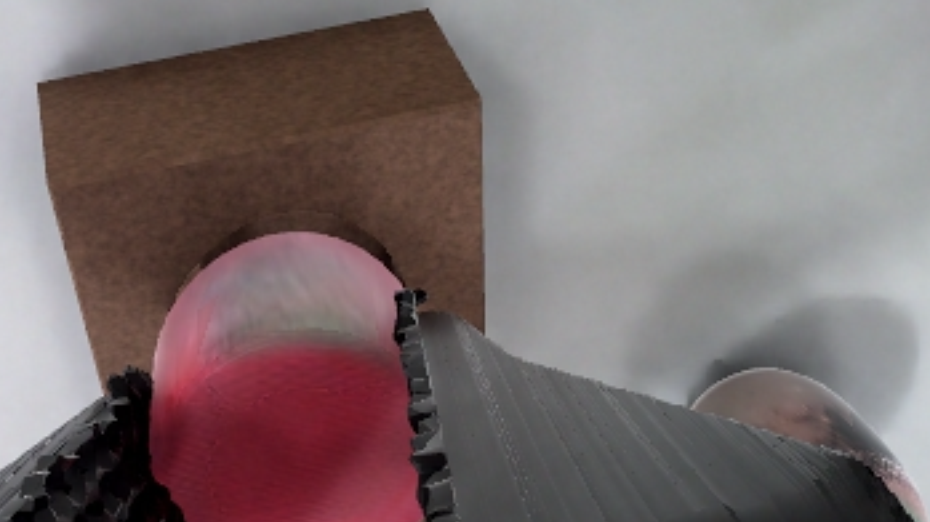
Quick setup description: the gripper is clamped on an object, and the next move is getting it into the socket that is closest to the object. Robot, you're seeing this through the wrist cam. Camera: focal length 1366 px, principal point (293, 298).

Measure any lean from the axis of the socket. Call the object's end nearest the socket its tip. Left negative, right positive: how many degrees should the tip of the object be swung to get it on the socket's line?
-7.2°
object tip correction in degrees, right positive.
-7.2
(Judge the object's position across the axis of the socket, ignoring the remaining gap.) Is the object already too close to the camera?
Yes
